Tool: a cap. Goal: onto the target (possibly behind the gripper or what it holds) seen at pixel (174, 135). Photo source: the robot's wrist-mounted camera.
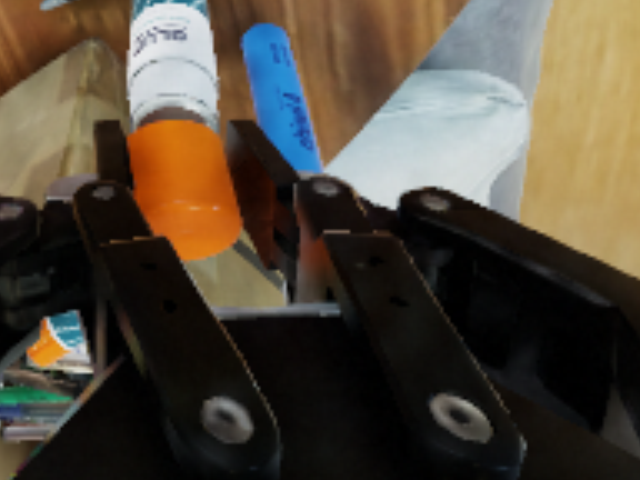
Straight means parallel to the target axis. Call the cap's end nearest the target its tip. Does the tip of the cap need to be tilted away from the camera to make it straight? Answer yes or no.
yes
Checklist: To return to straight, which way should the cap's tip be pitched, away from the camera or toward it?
The tip should be pitched 9.7° away from the camera.
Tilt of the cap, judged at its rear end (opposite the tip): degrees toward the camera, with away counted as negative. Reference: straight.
-9.7°
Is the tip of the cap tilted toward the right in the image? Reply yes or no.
no
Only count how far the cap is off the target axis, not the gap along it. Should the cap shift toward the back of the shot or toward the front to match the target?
Toward the front
